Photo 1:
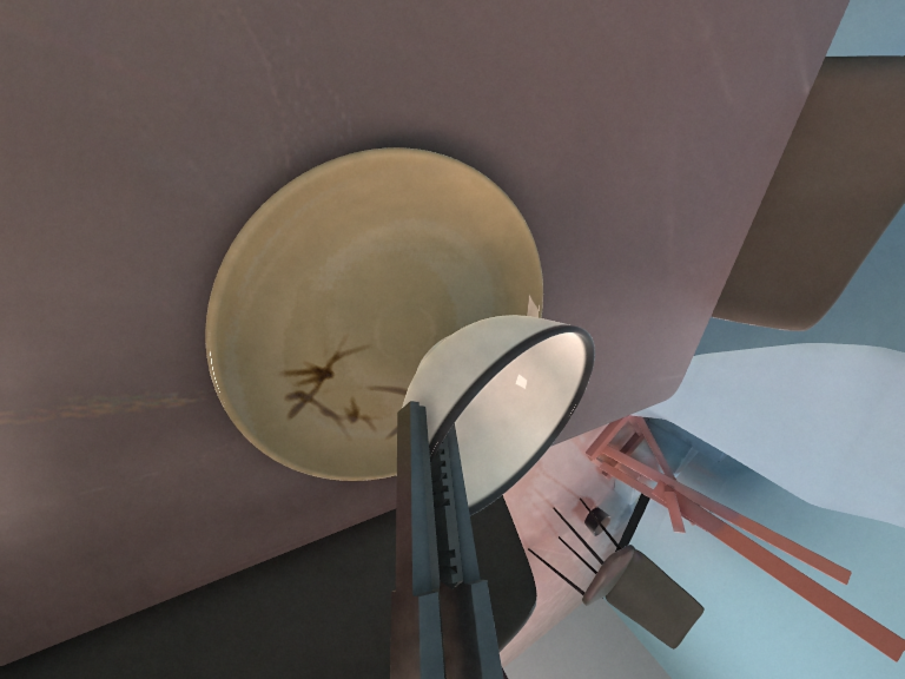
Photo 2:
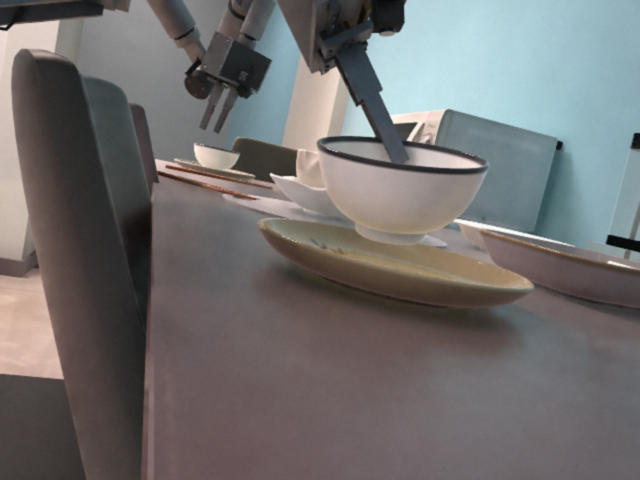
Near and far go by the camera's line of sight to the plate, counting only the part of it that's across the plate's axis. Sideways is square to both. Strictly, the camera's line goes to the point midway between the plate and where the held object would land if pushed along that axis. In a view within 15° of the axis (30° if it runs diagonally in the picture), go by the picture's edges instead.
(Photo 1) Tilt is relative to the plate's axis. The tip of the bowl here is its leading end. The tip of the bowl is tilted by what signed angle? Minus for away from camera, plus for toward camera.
+12.0°
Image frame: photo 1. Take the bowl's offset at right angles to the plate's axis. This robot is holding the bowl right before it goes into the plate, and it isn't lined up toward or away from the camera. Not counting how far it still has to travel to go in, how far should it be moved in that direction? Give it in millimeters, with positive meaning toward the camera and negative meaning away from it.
+18.6 mm
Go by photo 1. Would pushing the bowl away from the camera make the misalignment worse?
Yes
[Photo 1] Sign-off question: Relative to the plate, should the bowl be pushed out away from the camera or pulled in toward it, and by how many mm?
In toward the camera, 18.6 mm
